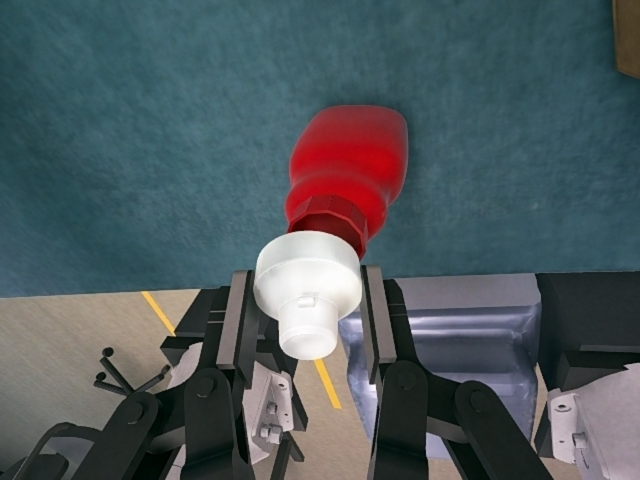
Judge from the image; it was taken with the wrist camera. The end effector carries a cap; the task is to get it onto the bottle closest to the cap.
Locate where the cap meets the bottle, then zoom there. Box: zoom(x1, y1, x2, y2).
zoom(180, 160, 430, 410)
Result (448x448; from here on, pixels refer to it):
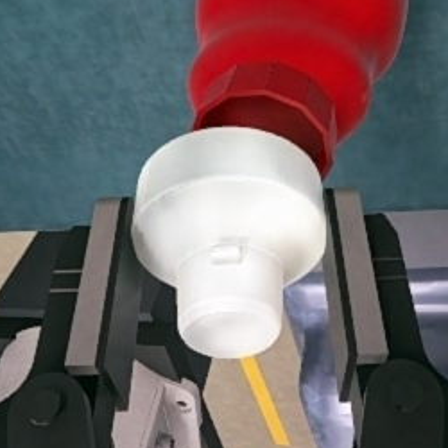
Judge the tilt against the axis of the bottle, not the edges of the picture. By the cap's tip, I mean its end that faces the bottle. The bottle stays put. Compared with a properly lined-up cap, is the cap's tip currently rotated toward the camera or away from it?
The tip is rotated 4° toward the camera.
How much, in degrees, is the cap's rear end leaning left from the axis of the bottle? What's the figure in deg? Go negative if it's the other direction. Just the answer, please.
-13
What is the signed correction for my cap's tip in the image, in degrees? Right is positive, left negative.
13°
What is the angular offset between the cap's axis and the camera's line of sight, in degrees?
49
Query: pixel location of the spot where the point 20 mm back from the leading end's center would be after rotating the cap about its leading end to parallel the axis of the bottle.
(208, 256)
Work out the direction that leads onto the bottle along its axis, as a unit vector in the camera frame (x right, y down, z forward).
[0.19, -0.59, 0.78]
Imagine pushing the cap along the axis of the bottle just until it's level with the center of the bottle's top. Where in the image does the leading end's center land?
(242, 154)
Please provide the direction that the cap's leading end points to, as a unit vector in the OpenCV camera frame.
[-0.02, -0.70, 0.72]
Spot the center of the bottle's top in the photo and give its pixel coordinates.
(259, 151)
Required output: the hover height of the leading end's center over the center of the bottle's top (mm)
14.2
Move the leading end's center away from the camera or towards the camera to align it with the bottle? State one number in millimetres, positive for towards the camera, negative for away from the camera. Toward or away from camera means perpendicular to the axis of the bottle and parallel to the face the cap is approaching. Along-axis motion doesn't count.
2.5
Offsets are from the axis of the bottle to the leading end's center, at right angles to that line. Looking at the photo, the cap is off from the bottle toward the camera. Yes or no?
No
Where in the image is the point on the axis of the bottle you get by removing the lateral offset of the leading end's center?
(248, 189)
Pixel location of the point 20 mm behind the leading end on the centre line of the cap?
(230, 266)
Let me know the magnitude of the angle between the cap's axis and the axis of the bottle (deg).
14
